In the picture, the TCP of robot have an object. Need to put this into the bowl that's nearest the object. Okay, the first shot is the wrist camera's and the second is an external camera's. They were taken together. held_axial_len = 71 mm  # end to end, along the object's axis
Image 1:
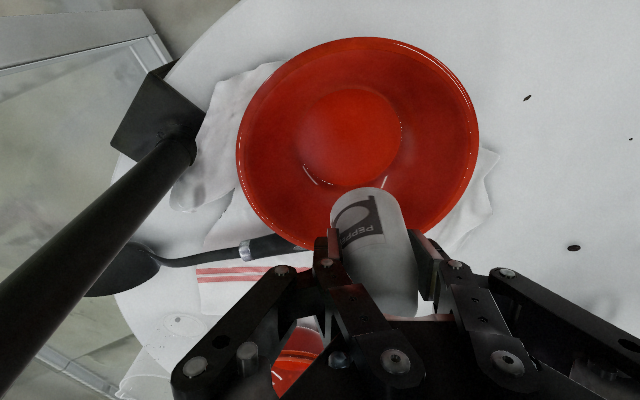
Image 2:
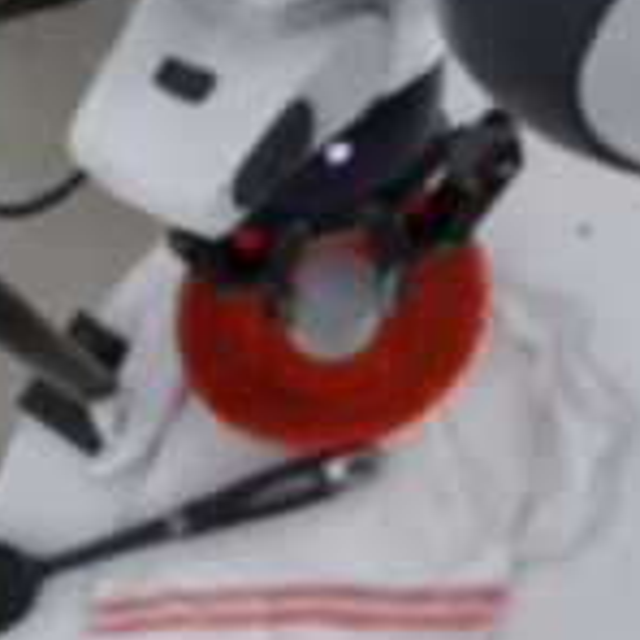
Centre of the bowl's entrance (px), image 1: [355, 172]
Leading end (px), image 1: [364, 216]
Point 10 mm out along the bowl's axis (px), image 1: [356, 179]
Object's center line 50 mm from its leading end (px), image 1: [378, 277]
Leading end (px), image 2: [332, 319]
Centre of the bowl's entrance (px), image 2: [320, 308]
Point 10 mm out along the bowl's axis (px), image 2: [320, 303]
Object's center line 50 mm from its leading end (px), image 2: [333, 290]
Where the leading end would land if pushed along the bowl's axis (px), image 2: [331, 333]
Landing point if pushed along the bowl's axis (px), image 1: [359, 191]
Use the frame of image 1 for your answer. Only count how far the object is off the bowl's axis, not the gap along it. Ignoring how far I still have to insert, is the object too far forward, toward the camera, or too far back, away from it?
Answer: It's too far back.
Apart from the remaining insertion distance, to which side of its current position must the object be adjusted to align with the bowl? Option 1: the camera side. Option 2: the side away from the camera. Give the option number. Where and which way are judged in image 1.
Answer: 1
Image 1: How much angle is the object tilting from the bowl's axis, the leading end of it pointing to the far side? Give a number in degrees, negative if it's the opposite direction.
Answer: 1
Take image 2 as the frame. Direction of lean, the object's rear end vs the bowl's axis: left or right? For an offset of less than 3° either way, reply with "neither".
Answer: neither
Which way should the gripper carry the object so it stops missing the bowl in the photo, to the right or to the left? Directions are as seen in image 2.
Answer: It should carry it to the left.
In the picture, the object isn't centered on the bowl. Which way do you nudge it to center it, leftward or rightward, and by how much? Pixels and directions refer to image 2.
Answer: Leftward, 5.8 mm
